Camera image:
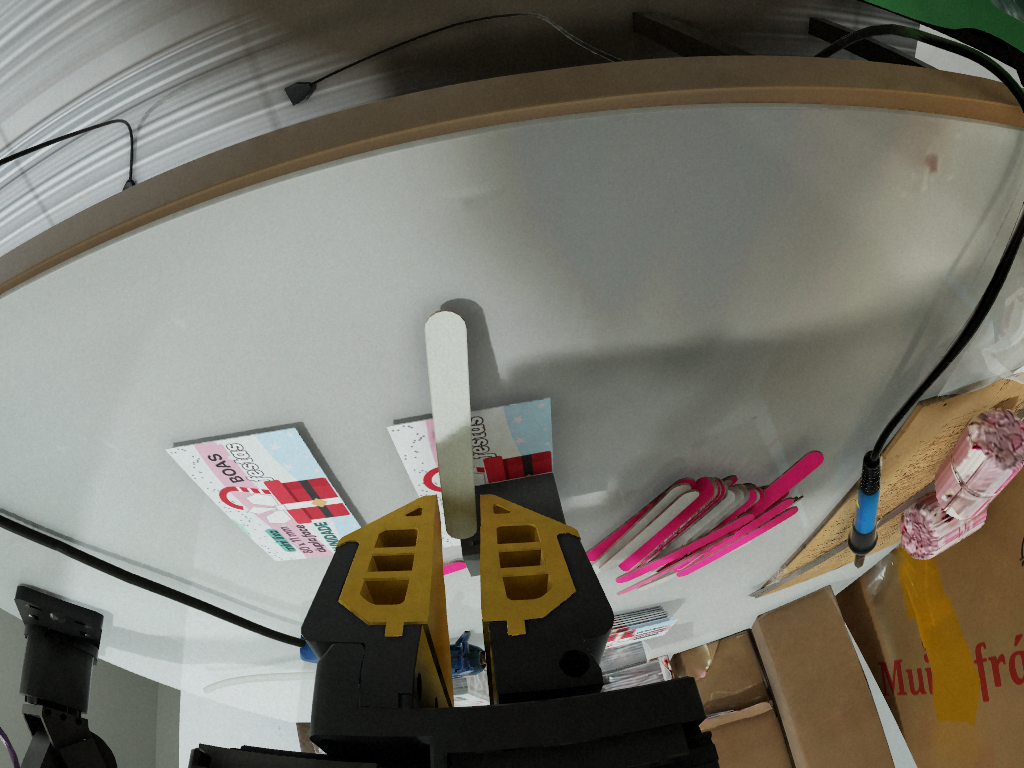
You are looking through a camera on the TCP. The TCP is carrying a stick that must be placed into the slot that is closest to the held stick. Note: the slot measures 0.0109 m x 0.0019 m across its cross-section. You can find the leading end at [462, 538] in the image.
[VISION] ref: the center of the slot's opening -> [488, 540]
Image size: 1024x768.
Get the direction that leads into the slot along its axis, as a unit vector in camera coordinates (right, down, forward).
[0.08, 0.66, 0.75]
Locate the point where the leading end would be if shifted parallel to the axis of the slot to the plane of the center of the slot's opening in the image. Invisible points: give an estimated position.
[465, 544]
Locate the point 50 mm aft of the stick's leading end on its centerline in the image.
[451, 416]
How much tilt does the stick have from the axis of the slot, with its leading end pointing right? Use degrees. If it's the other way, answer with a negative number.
-9.8
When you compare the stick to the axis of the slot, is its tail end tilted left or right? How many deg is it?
Right, 9.8°
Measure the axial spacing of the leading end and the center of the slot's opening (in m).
0.0054 m
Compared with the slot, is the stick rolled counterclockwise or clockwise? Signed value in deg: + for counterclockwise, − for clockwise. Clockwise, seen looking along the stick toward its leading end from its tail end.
-2.1
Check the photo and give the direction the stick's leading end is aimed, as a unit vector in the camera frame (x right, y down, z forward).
[0.00, 0.84, 0.55]
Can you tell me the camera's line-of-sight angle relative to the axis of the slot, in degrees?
25.2°
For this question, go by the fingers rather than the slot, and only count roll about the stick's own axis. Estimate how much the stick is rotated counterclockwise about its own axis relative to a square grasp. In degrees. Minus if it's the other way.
2.0
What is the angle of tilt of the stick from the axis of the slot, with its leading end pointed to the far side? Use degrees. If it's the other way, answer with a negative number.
-13.2
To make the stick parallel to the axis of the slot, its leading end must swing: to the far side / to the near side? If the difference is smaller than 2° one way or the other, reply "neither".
Far side
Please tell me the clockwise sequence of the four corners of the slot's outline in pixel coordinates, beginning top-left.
[472, 540], [503, 535], [504, 539], [472, 545]
